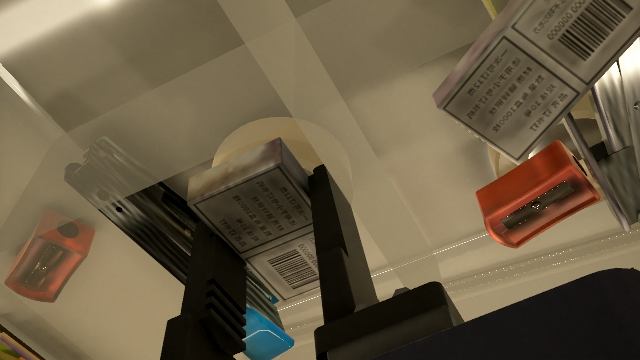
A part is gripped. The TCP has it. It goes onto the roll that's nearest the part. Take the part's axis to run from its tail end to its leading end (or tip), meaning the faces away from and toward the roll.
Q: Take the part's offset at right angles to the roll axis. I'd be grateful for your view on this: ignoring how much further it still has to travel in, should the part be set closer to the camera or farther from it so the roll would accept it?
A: farther
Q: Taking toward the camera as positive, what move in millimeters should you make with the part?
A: -10.2 mm
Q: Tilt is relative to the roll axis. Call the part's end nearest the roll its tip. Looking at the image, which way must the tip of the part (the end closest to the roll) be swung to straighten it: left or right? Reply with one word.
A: right
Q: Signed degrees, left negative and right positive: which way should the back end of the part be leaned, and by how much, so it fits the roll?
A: -4°
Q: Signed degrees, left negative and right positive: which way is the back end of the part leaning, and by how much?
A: +4°
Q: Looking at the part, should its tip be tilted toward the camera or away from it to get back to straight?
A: away
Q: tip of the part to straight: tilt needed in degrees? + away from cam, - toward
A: +3°
